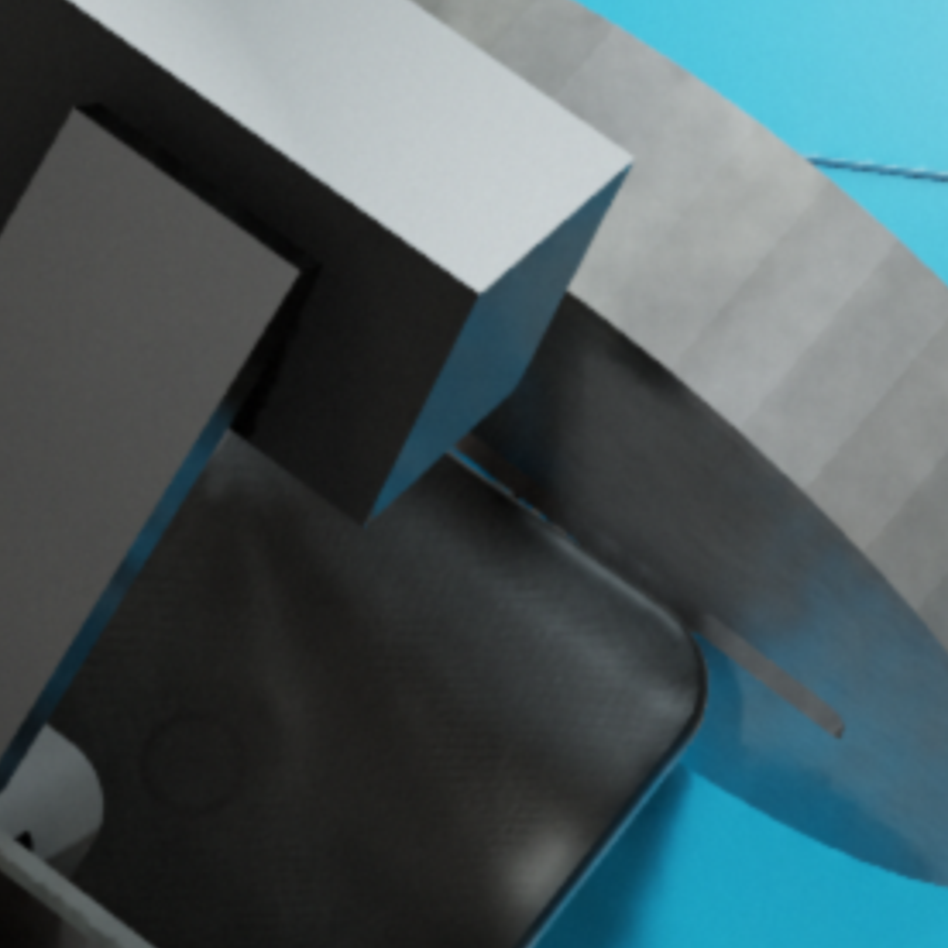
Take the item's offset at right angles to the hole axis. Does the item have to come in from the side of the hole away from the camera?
Yes
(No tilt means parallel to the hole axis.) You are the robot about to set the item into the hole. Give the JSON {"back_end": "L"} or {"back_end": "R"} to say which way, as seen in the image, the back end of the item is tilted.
{"back_end": "R"}
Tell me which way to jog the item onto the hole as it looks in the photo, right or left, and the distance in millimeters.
Right, 11 millimeters
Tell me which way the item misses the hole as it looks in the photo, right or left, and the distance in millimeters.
Left, 11 millimeters
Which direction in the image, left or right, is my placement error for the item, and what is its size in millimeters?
Left, 11 mm
